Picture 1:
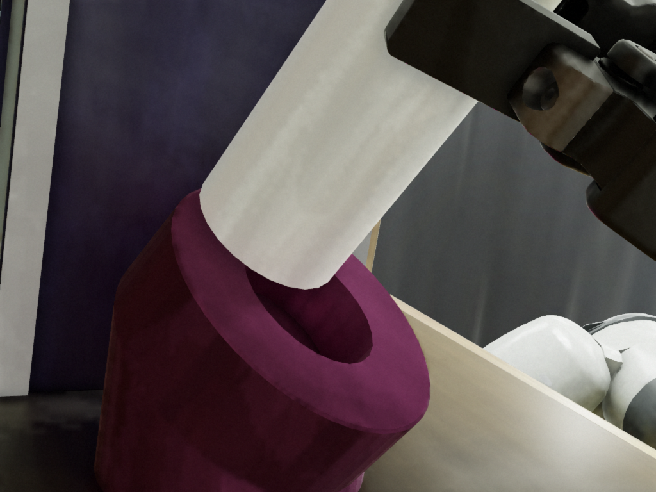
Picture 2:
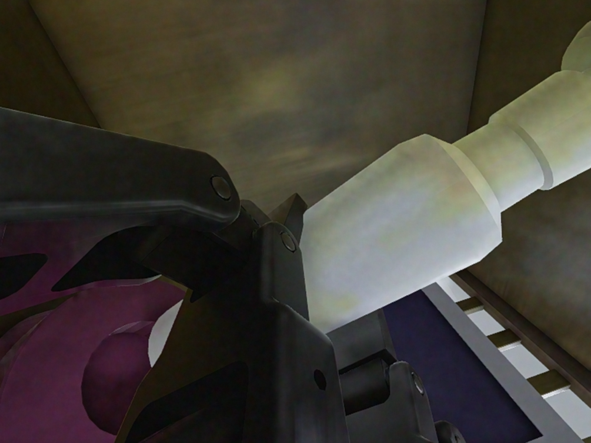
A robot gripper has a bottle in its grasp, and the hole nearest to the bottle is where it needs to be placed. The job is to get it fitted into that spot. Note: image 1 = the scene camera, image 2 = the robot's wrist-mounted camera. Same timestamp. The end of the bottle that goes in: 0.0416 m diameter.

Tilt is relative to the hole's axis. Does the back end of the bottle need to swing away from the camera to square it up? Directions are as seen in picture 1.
Yes
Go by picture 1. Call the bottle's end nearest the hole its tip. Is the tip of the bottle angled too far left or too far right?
Too far right
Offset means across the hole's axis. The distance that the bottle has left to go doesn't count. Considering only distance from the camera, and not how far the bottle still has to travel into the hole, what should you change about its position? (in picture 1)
Move it closer to the camera
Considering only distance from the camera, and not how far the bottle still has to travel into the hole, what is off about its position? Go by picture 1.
It is too far from the camera
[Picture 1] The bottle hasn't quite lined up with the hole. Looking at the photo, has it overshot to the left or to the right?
It has overshot to the left.
